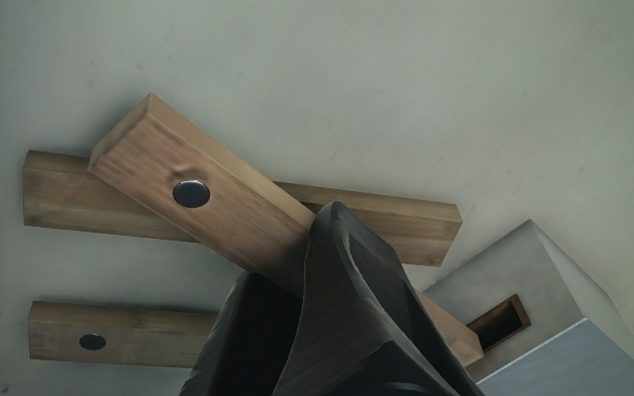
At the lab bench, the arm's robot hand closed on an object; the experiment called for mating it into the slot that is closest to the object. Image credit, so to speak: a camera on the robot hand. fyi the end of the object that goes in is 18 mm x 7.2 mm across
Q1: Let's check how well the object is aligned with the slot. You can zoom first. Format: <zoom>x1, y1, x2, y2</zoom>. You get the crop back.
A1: <zoom>330, 156, 570, 396</zoom>
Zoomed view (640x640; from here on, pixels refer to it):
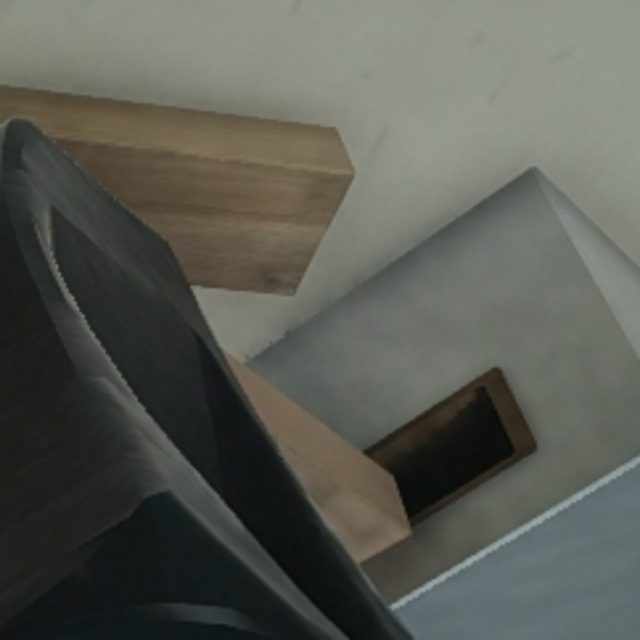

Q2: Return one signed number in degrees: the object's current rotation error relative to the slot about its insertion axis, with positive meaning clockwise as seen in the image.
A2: 3

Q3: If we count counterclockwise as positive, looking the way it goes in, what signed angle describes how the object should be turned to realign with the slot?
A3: 3°

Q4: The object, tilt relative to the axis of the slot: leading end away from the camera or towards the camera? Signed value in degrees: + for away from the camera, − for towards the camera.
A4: 0

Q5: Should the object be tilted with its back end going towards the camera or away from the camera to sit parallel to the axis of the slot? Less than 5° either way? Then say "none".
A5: none

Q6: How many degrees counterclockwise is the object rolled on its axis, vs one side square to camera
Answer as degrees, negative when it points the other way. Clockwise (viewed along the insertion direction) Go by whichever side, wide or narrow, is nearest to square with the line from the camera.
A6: -34

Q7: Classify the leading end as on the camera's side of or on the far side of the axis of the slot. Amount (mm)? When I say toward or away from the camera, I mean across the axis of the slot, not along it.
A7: Far side, 3.0 mm

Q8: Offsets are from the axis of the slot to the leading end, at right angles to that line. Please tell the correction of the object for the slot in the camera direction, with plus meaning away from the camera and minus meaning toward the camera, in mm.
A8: -3.0 mm

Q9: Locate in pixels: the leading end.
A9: (331, 545)

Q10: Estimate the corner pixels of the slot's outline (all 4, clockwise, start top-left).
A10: (326, 484), (483, 383), (516, 452), (351, 554)

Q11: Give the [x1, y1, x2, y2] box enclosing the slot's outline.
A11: [326, 383, 516, 554]

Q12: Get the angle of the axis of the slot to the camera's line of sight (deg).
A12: 40°

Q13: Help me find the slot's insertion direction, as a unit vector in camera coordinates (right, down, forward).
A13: [0.68, 0.51, 0.53]

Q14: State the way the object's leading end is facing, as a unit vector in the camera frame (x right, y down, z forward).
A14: [0.68, 0.51, 0.53]

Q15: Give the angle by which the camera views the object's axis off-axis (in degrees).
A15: 41°

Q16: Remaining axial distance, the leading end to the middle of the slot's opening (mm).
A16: 0.7 mm

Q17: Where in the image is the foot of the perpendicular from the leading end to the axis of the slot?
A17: (414, 466)

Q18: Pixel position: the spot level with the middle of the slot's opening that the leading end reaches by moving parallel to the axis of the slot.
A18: (334, 548)
